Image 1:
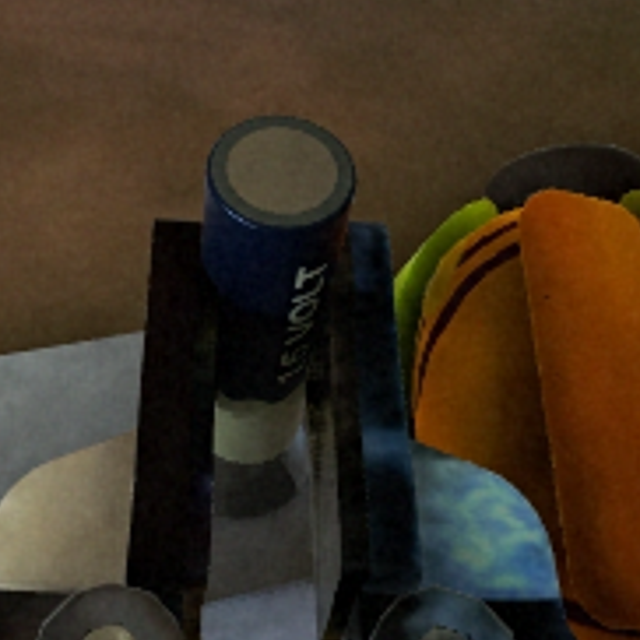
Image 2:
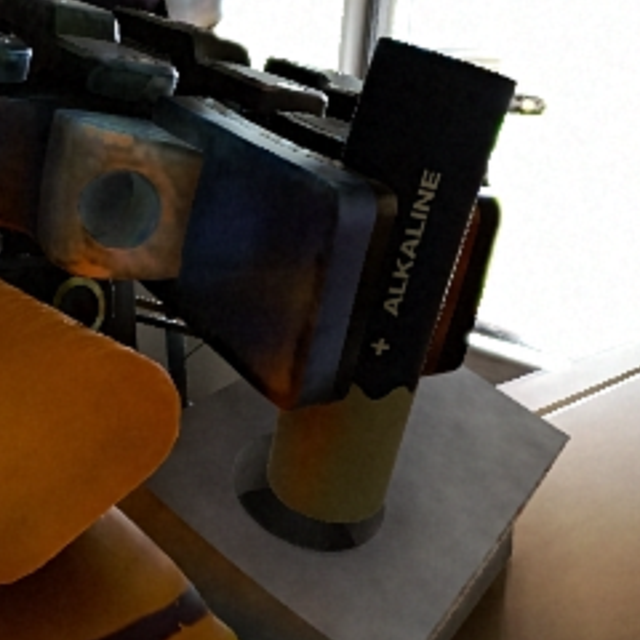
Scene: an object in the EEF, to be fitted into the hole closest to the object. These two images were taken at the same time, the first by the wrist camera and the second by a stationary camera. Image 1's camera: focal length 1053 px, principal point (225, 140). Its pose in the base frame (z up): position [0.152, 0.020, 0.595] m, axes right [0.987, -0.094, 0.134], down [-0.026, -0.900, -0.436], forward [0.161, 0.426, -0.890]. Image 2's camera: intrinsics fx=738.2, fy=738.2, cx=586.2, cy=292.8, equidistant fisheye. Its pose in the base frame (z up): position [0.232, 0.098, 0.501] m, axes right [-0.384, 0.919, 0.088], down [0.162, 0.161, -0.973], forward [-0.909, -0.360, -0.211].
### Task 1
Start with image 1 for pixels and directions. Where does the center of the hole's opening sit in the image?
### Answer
(234, 449)
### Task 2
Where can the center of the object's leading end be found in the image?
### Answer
(245, 416)
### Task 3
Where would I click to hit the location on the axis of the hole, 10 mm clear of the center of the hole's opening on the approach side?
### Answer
(241, 400)
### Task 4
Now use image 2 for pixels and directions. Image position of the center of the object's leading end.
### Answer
(323, 494)
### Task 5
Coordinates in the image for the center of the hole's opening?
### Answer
(309, 488)
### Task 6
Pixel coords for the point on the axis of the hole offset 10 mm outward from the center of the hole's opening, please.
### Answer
(333, 429)
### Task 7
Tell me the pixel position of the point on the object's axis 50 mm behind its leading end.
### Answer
(448, 60)
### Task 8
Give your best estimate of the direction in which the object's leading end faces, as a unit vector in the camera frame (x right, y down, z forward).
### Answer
[-0.34, 0.91, 0.25]
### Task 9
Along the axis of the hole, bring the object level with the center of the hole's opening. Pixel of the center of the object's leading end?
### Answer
(317, 509)
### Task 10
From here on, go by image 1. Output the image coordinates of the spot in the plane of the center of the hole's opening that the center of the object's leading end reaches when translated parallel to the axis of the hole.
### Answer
(243, 429)
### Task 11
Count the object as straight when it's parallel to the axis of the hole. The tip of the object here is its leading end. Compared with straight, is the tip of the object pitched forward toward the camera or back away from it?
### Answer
The tip is pitched back away from the camera.
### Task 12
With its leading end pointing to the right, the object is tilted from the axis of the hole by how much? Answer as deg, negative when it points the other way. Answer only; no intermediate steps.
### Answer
0
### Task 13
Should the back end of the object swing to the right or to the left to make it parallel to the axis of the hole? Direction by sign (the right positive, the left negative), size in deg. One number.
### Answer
0
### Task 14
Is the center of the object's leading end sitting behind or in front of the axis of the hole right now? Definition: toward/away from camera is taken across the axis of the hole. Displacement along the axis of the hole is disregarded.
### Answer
behind
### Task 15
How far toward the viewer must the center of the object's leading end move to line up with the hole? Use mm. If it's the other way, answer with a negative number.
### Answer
+3
